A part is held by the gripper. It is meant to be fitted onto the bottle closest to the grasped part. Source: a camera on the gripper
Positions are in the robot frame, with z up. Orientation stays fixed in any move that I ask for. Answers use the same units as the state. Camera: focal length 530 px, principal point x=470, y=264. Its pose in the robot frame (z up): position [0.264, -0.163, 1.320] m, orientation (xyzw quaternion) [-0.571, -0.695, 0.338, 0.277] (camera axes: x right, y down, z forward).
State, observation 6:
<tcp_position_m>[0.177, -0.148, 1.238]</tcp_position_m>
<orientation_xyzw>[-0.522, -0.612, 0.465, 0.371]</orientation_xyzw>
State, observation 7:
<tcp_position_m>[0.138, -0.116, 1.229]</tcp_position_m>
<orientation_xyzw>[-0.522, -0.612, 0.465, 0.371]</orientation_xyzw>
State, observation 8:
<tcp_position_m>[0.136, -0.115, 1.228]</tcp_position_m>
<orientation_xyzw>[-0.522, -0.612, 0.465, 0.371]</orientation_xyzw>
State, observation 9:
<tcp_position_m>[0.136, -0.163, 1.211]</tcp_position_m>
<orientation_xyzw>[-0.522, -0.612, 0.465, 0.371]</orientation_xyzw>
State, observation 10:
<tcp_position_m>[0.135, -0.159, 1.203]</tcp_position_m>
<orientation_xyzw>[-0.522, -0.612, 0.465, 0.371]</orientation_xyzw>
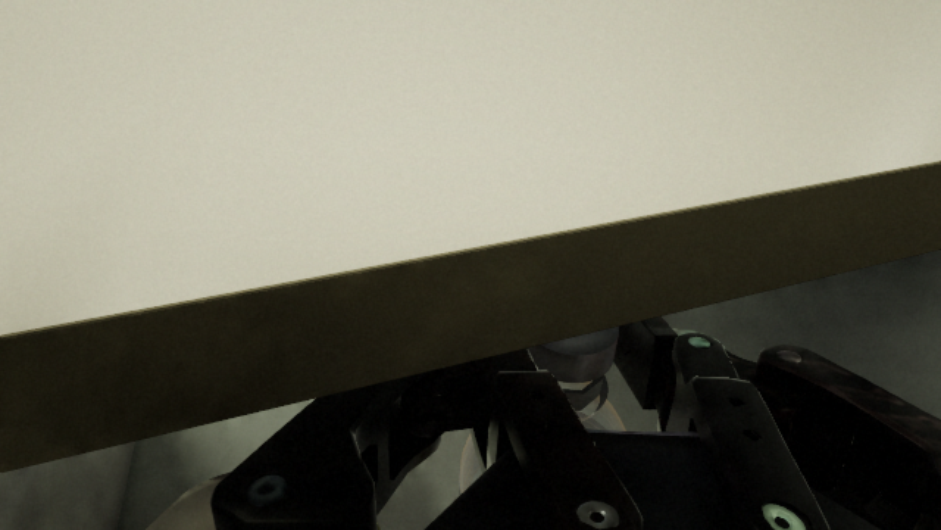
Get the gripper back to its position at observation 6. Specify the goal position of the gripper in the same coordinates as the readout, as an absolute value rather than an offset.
[0.177, -0.148, 1.238]

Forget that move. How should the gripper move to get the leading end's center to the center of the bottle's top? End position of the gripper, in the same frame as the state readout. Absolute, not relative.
[0.140, -0.159, 1.202]
